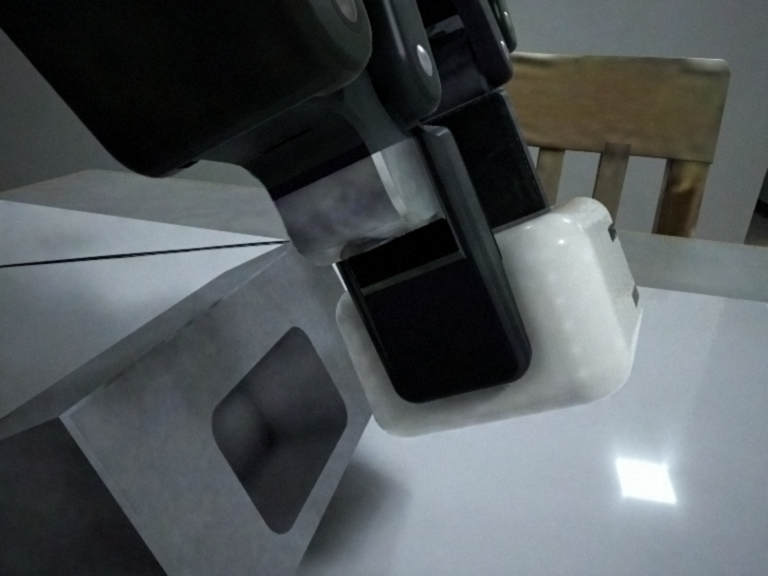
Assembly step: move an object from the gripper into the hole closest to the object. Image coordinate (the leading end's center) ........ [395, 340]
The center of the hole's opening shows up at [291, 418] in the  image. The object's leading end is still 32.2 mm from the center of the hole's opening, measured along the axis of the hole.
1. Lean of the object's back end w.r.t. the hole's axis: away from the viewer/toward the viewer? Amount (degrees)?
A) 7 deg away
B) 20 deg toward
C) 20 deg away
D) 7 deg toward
D

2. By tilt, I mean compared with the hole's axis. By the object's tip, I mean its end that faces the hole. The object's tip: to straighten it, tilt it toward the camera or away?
Toward, by 7°.
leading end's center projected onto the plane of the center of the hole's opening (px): [272, 384]
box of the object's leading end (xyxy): [323, 266, 449, 438]

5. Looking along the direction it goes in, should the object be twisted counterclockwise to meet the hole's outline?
Yes.

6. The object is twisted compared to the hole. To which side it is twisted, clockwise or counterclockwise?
Clockwise

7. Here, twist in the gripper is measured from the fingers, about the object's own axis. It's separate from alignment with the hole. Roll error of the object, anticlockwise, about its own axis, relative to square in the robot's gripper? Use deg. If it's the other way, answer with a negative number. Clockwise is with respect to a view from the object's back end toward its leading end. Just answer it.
-10

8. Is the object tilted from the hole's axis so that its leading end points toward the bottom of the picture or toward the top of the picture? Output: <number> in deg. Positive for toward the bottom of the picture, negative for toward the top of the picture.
-3
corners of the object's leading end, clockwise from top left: [323, 307], [411, 266], [449, 364], [374, 438]

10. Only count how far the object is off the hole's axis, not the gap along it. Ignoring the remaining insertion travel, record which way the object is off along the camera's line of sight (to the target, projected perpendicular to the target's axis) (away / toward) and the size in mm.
Toward, 3.0 mm

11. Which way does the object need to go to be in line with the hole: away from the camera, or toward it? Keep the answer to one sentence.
It needs to go away from the camera.
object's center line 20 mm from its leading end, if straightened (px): [485, 308]
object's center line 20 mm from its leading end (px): [483, 314]

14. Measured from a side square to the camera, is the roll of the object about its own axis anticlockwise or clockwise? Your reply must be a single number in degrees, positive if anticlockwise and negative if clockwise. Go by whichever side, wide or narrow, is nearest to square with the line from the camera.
+10
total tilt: 8 deg
